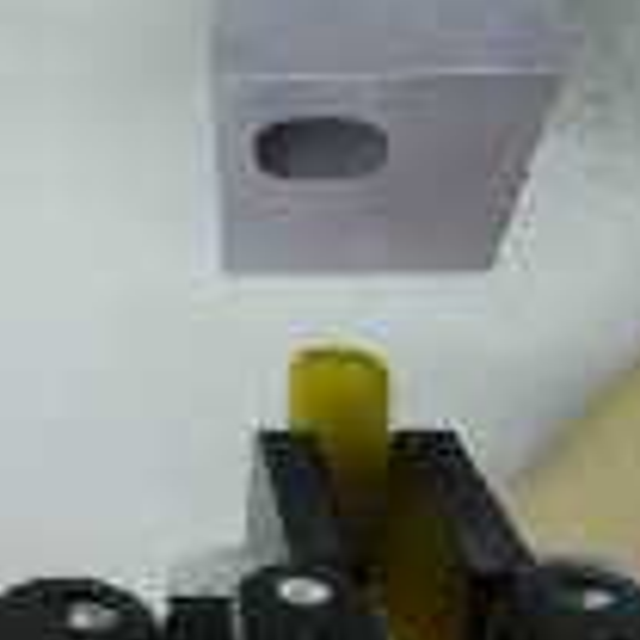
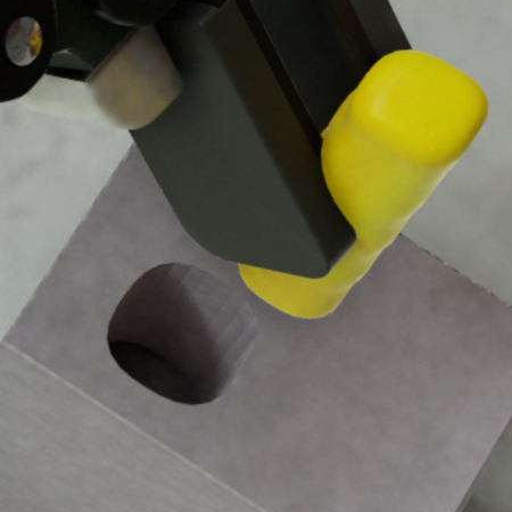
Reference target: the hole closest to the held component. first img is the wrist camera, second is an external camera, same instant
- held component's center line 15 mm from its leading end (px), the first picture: [338, 474]
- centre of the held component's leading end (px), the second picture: [294, 269]
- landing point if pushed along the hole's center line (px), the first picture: [335, 172]
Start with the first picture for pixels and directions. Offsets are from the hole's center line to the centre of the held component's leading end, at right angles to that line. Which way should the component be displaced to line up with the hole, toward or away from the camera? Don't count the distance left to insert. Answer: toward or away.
toward
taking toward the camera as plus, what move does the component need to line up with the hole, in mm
+6 mm
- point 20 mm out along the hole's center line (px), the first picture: [321, 296]
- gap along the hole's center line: 26 mm
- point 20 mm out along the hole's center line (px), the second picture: [227, 274]
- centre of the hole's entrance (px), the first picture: [319, 151]
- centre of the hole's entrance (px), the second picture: [183, 334]
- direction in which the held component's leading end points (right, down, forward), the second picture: [-0.30, 0.37, 0.88]
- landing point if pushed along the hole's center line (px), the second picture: [235, 346]
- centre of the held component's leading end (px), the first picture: [338, 358]
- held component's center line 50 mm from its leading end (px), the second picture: [420, 107]
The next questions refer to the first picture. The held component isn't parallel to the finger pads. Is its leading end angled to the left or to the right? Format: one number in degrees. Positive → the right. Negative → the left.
2
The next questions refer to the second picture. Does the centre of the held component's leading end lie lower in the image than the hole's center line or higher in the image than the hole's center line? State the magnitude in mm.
lower, 1 mm
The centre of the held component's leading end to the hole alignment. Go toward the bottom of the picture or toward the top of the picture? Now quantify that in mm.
up, 1 mm
